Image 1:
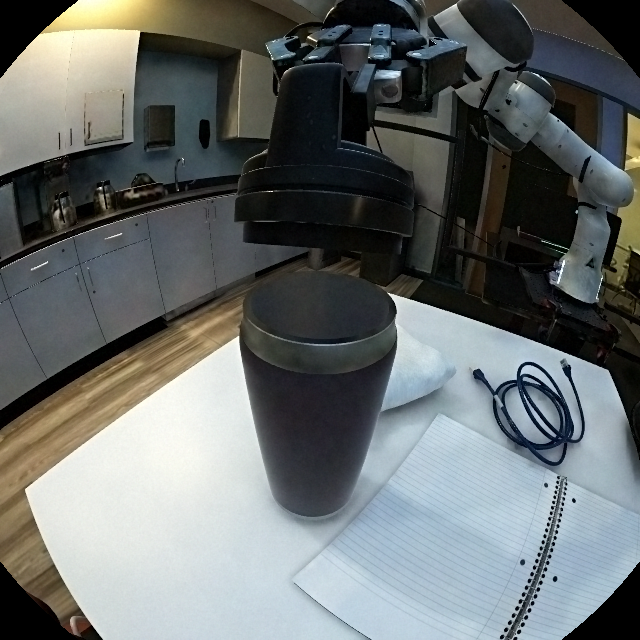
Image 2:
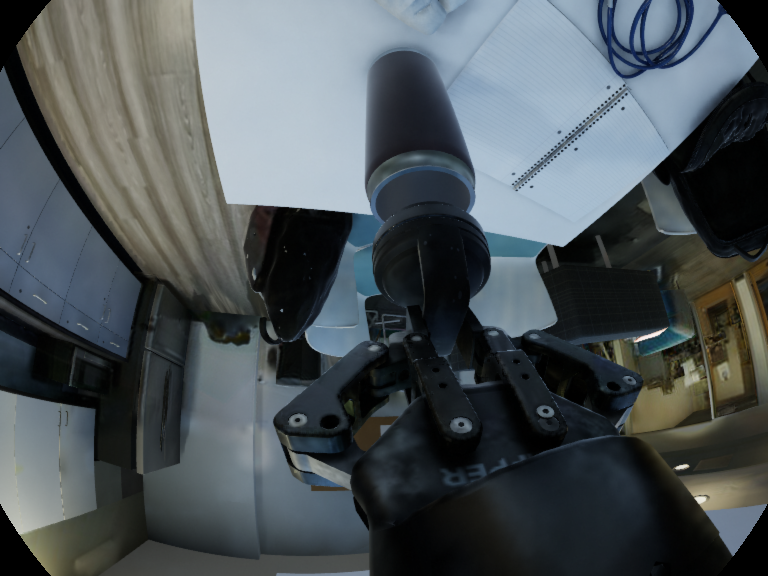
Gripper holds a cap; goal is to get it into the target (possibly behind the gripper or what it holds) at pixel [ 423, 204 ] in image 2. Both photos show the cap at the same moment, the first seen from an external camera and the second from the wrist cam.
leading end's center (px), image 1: (321, 245)
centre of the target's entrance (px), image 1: (320, 298)
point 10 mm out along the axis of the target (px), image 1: (320, 280)
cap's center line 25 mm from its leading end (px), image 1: (326, 189)
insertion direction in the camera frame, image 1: [-0.04, 0.85, 0.52]
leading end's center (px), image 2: (428, 242)
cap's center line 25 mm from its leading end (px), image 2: (432, 268)
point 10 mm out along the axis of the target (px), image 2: (424, 215)
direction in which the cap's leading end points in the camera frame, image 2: [0.01, -0.78, 0.62]
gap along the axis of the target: 0.0296 m
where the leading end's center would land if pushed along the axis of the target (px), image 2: (424, 209)
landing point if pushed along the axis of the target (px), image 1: (319, 303)
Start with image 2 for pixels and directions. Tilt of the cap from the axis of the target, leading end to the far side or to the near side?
far side
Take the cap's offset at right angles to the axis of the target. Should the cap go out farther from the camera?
No
